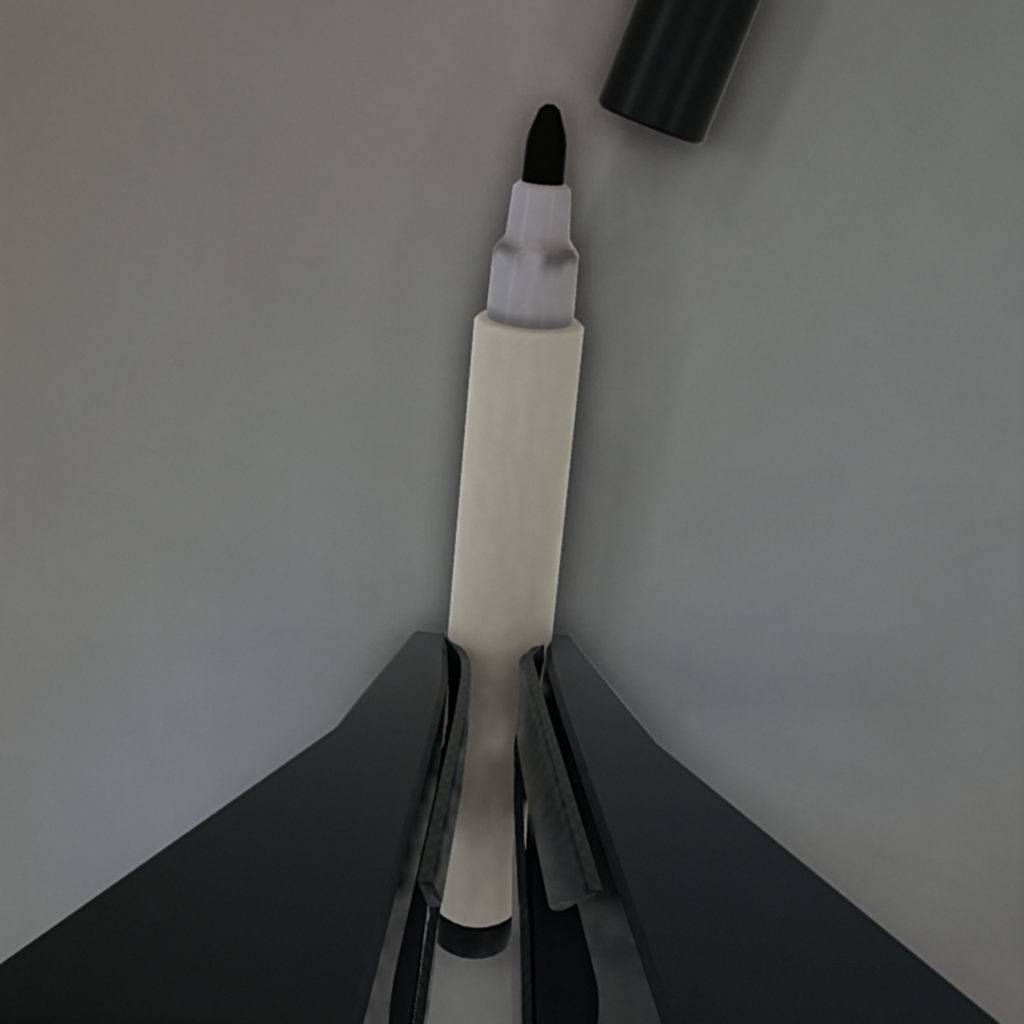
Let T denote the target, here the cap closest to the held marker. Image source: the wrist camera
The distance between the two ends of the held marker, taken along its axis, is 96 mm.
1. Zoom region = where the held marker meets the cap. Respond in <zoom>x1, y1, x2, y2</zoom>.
<zoom>250, 0, 770, 520</zoom>
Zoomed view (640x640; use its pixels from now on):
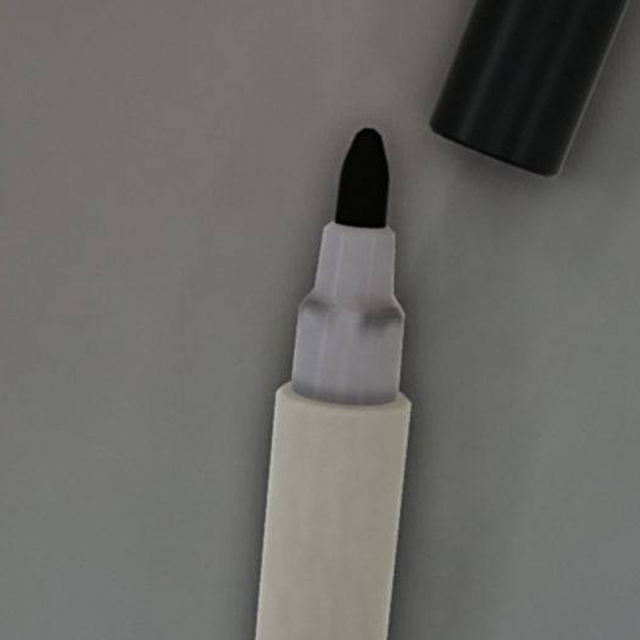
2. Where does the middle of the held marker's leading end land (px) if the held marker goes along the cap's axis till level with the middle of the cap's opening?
(375, 110)
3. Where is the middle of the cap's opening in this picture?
(491, 153)
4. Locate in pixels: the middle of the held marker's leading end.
(369, 128)
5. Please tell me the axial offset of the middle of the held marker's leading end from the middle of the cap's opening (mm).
1.3
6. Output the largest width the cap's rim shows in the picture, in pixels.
117
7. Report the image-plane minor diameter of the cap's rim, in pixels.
5
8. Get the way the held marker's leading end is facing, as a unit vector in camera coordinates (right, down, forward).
[0.09, -0.92, -0.38]
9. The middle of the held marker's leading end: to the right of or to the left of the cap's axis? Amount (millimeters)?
9.3 mm left
